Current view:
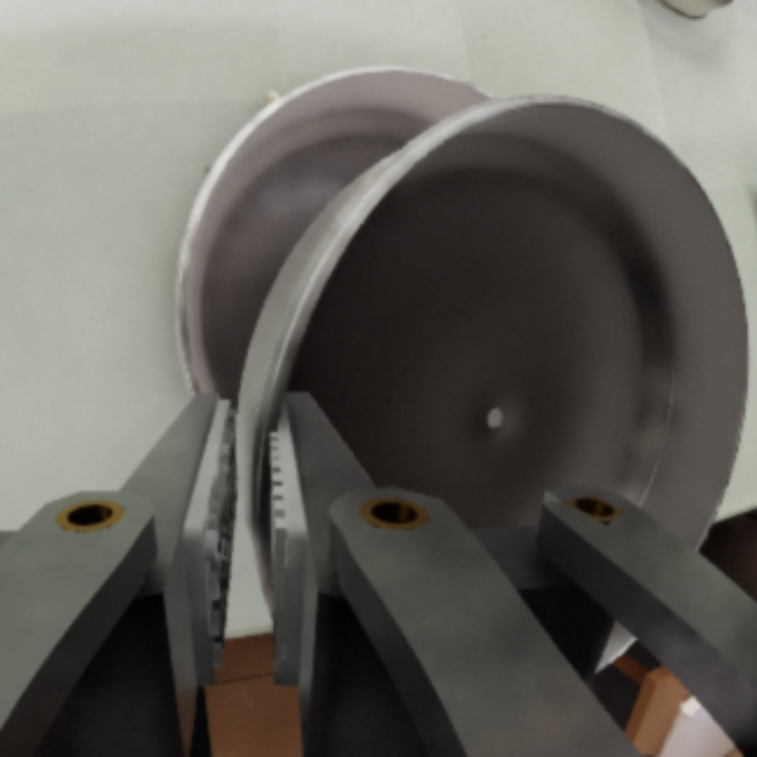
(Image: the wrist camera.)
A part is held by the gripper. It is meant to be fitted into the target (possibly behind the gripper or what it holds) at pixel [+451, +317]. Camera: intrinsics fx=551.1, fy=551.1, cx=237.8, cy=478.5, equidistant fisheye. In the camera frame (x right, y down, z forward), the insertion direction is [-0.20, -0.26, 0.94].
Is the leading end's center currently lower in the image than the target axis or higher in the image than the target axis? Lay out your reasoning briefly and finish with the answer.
Leading end at (491, 416), target at (451, 317)
Gap along the axis ≈ 14.2 mm
Pushed straight in, it lands at (463, 408)
Its miss has a component of 88.8 px toward the bottom of the picture
Scale that way ≈ 3.39 px/mm
Offset = 88.8 / 3.39 = 26.2 mm
Final answer: Lower
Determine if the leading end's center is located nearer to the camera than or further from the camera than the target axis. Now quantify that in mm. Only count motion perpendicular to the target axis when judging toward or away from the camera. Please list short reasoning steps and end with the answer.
Leading end at (491, 416), target at (451, 317)
Gap along the axis ≈ 14.2 mm
Pushed straight in, it lands at (463, 408)
Its miss has a component of 21.3 px further from the camera
Scale that way ≈ 2.76 px/mm
Offset = 21.3 / 2.76 = 7.7 mm
Final answer: 7.7 mm further
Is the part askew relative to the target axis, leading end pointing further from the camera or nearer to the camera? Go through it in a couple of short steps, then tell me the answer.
Leading end at (491, 416)
30 mm back along its center line: (565, 450)
If it were straight, that would be at (566, 437)
The difference has a component of 2.2 px further from the camera
At about 2.79 px/mm, that's 2.2 / 2.79 = 0.8 mm
Its tail end leans asin(0.8 / 30) = 2° that way, so its leading end points nearer to the camera
Final answer: Nearer
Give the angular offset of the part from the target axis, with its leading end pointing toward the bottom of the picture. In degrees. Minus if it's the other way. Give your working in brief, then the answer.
Leading end at (491, 416)
30 mm back along its center line: (565, 450)
If it were straight, that would be at (566, 437)
The difference has a component of 13.4 px toward the bottom of the picture
At about 4.25 px/mm, that's 13.4 / 4.25 = 3.2 mm
Its tail end leans asin(3.2 / 30) = 6° that way, so its leading end points toward the top of the picture
Final answer: -6
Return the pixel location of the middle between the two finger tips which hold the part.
(252, 455)
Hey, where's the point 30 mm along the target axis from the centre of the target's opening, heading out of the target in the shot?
(517, 318)
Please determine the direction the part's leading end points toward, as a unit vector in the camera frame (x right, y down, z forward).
[-0.22, -0.36, 0.91]
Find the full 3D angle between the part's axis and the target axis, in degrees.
6
